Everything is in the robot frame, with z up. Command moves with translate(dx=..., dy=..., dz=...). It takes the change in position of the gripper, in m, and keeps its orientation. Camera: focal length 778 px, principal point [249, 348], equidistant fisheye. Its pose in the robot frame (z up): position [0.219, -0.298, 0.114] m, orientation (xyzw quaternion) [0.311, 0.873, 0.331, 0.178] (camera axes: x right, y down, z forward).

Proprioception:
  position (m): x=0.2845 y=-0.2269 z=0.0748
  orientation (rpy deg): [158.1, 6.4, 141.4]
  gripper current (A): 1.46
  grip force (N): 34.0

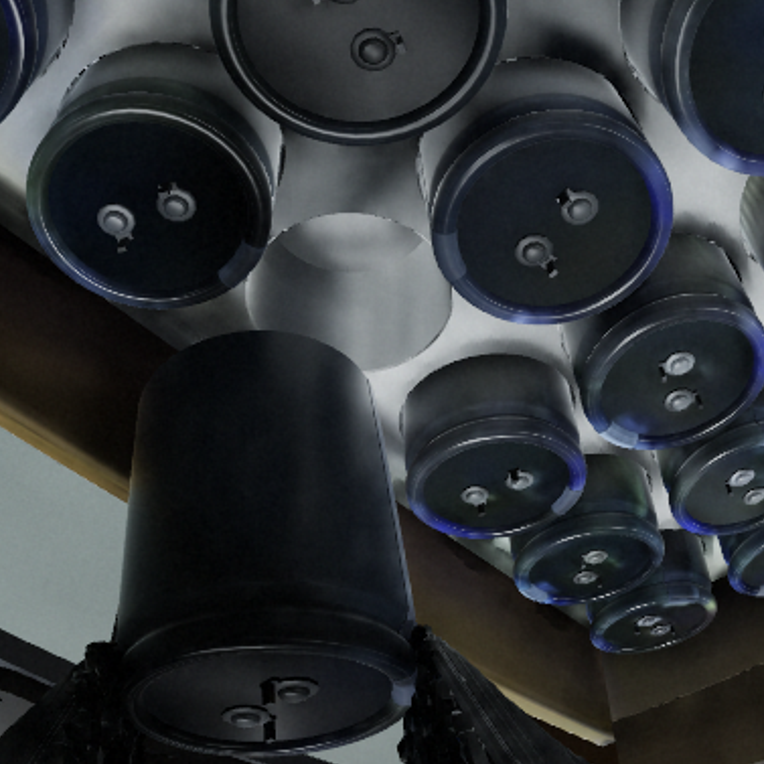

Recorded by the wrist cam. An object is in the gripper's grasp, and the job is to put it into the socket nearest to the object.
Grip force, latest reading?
34.0 N
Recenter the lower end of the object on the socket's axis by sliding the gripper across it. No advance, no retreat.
translate(dx=-0.0100, dy=0.0106, dz=0.0000)
